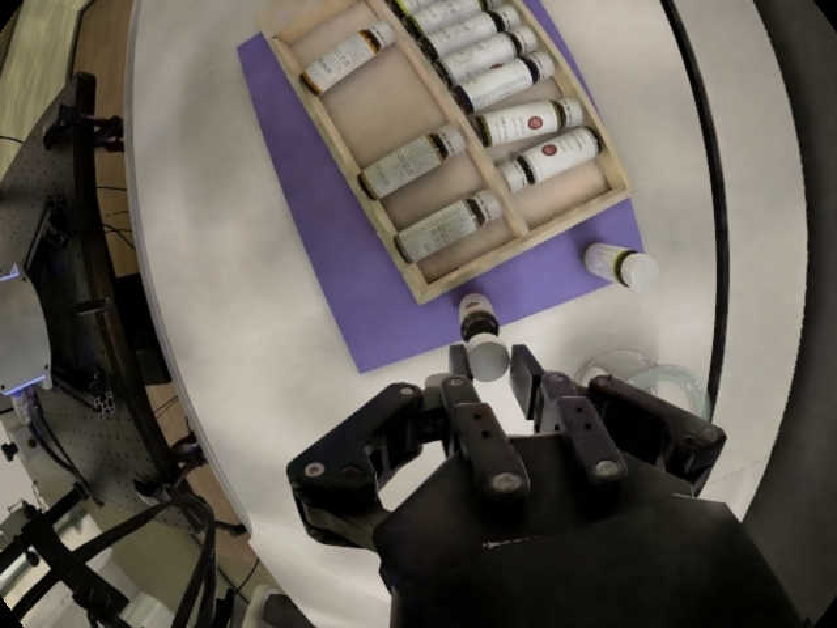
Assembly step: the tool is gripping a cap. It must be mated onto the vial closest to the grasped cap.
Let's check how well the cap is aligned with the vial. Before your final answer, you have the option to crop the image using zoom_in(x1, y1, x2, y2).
zoom_in(440, 250, 580, 390)
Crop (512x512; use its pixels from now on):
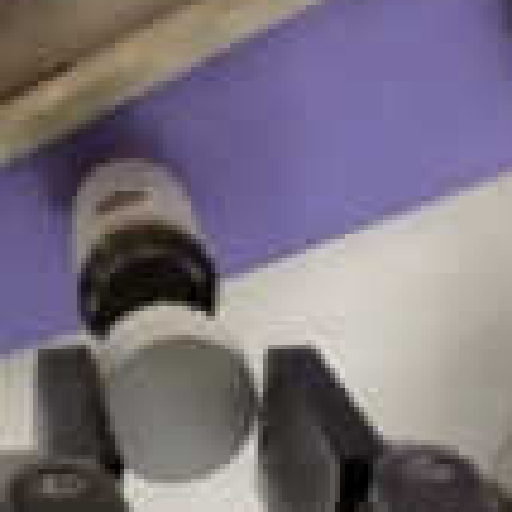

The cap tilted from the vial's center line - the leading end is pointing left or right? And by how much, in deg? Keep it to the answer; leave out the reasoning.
4 deg left

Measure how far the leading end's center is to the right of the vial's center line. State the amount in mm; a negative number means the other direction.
0

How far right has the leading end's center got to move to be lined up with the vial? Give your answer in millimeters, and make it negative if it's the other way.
0

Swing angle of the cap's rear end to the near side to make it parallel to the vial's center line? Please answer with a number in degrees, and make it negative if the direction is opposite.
+2

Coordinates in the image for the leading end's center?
[163, 373]

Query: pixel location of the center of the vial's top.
[152, 312]

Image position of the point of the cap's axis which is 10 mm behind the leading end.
[175, 401]

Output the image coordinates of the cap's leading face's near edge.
[149, 305]

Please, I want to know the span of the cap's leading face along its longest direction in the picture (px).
149

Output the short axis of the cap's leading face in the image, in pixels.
135

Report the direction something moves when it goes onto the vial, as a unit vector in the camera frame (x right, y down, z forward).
[0.10, -0.26, 0.96]

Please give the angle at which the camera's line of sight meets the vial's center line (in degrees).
19

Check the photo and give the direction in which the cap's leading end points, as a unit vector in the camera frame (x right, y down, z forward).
[0.02, -0.27, 0.96]

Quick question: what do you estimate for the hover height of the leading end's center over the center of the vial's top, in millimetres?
28

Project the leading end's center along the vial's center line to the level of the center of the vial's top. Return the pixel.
[150, 311]

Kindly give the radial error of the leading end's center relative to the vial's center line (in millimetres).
0
